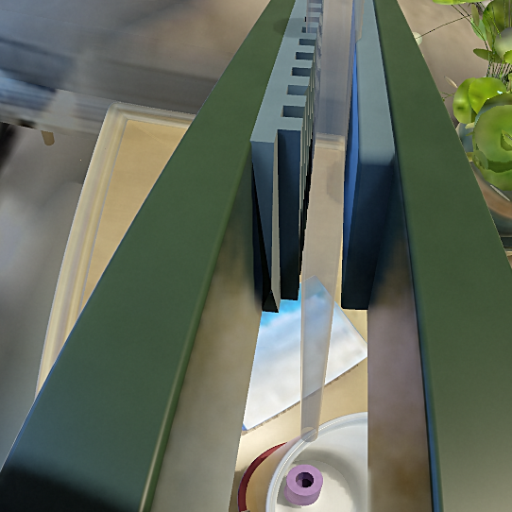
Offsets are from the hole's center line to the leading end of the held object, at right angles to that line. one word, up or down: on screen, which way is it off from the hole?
up
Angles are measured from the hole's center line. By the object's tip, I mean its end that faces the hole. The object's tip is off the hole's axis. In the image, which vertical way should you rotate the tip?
Down
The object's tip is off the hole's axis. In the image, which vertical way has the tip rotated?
Up
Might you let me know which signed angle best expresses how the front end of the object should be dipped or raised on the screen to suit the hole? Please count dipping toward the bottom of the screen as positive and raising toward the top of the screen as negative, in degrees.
+2.8°
